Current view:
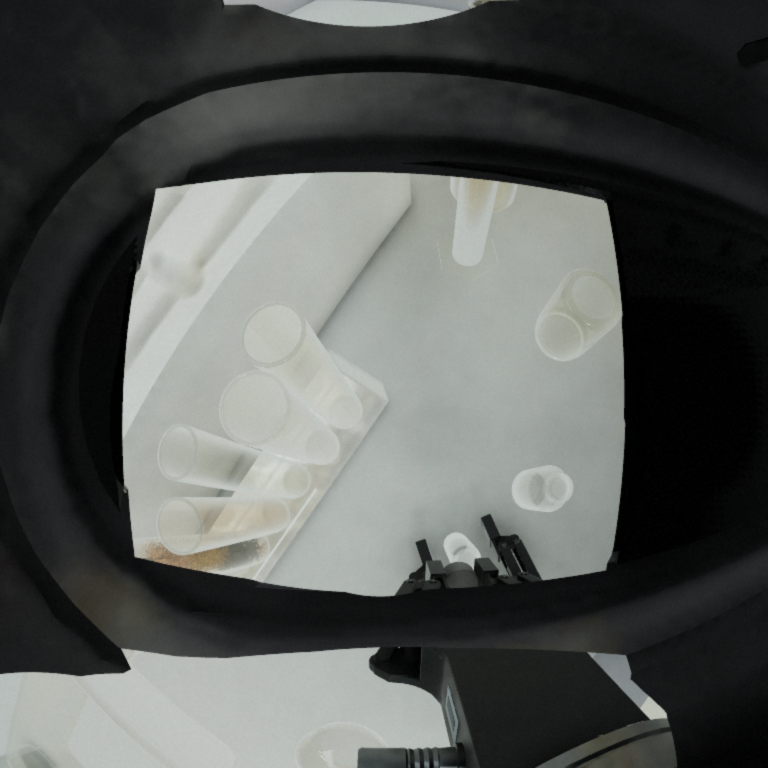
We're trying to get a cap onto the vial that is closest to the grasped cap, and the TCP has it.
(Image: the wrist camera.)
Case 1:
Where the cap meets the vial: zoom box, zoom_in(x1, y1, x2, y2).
zoom_in(400, 510, 500, 610)
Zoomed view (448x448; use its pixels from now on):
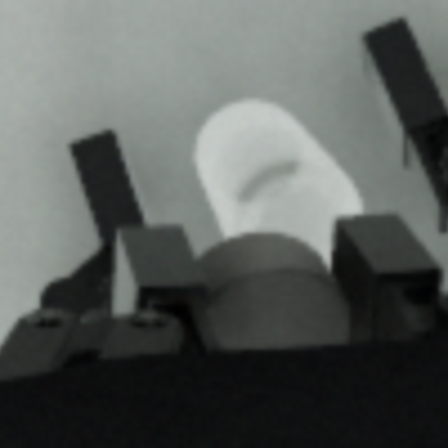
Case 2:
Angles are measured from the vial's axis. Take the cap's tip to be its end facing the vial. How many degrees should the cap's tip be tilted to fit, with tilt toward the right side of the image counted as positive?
6°
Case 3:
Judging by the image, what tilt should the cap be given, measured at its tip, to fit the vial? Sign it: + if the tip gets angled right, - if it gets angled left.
6°
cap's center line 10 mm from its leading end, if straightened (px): (259, 321)
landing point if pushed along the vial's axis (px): (233, 257)
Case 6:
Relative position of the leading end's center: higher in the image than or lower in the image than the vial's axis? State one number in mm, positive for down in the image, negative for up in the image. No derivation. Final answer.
2
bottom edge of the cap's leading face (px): (247, 372)
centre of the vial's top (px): (304, 238)
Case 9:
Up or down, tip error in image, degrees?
Up 13°
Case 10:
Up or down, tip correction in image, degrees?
Down 13°
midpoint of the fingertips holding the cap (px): (255, 288)
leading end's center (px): (251, 302)
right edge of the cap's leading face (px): (333, 294)
